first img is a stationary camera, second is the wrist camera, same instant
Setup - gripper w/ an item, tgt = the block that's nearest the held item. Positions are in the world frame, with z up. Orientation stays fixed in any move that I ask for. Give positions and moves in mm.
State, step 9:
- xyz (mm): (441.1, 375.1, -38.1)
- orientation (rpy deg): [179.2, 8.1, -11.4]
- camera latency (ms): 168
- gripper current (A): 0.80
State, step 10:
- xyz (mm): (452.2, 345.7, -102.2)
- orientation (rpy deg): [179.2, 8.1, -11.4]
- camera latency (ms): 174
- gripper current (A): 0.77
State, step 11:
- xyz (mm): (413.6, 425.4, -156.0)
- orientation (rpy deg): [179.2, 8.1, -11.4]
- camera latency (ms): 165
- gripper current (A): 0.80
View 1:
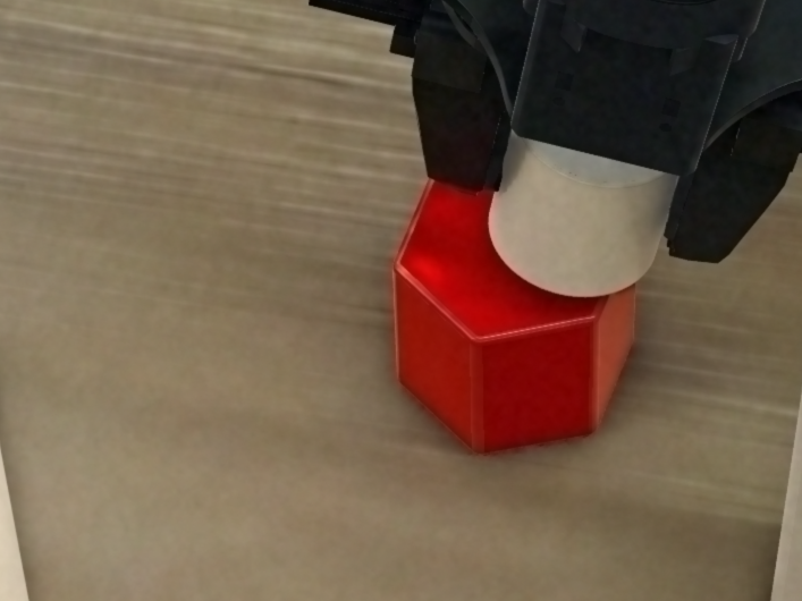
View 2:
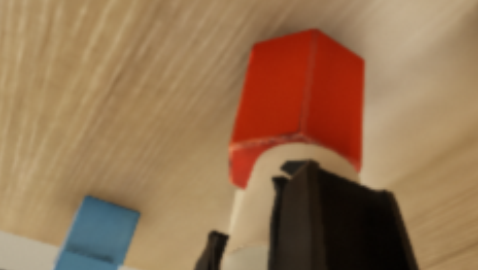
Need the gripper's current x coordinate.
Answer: 413.6
